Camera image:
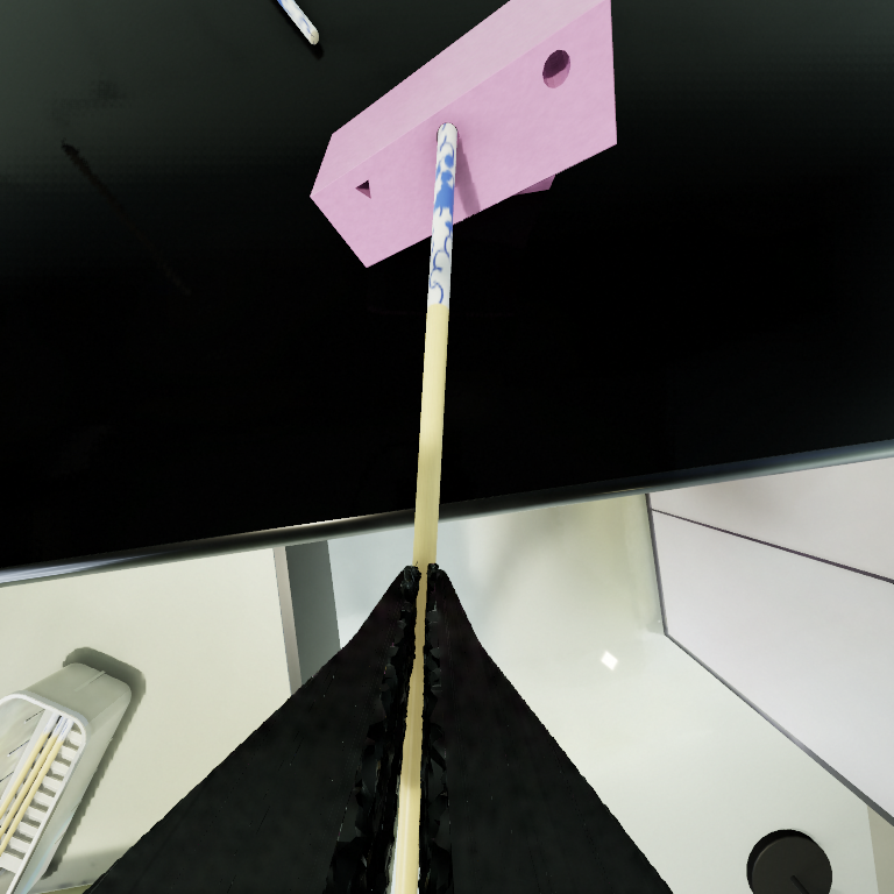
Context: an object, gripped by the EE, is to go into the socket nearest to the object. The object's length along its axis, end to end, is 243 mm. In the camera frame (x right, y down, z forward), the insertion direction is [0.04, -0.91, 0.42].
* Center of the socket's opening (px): (447, 137)
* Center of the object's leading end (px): (447, 132)
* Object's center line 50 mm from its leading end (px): (441, 245)
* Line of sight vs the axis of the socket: 22.5 deg
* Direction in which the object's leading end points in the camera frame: [0.04, -0.98, 0.21]
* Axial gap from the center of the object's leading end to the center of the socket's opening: 0.7 mm
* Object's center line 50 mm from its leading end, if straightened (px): (441, 214)
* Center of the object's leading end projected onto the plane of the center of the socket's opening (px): (447, 131)
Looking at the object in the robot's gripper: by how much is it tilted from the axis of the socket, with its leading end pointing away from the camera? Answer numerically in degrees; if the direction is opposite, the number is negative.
-12.6
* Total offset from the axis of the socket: 1.9 mm
